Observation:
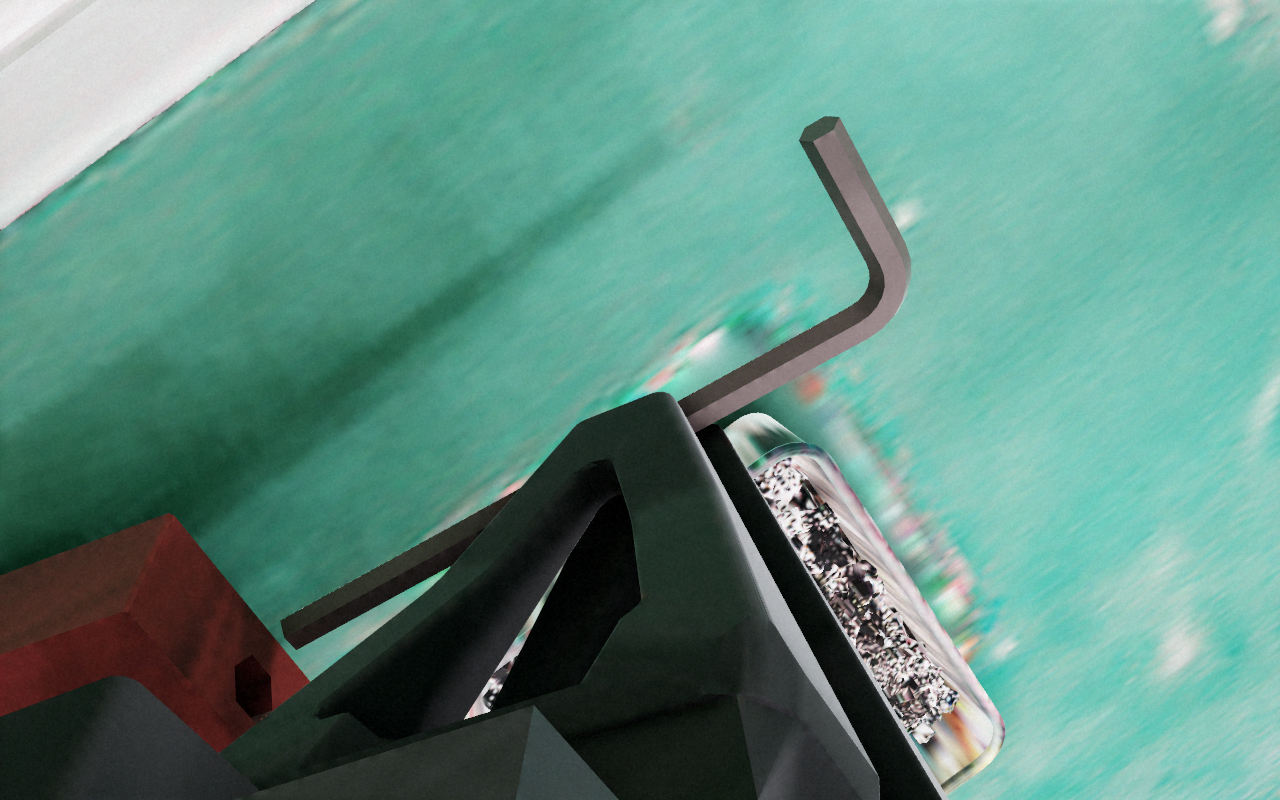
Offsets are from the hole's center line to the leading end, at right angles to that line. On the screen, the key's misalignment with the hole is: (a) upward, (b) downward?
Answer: (a) upward

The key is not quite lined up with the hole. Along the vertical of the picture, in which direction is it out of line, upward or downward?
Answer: Upward

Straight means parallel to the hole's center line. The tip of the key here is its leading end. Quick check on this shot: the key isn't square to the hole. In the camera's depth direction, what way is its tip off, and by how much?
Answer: Toward the camera, 3°

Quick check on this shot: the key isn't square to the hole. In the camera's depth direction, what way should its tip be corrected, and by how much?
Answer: Away from the camera, 3°

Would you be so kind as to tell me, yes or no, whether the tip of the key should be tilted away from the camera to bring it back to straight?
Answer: Yes

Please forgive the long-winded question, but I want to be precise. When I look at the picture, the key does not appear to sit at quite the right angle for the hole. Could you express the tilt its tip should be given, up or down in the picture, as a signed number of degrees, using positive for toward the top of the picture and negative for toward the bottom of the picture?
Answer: +10°

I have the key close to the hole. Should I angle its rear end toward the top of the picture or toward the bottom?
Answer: Bottom

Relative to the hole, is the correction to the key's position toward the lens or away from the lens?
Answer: Toward the lens

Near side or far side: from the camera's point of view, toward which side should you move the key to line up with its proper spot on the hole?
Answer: Near side
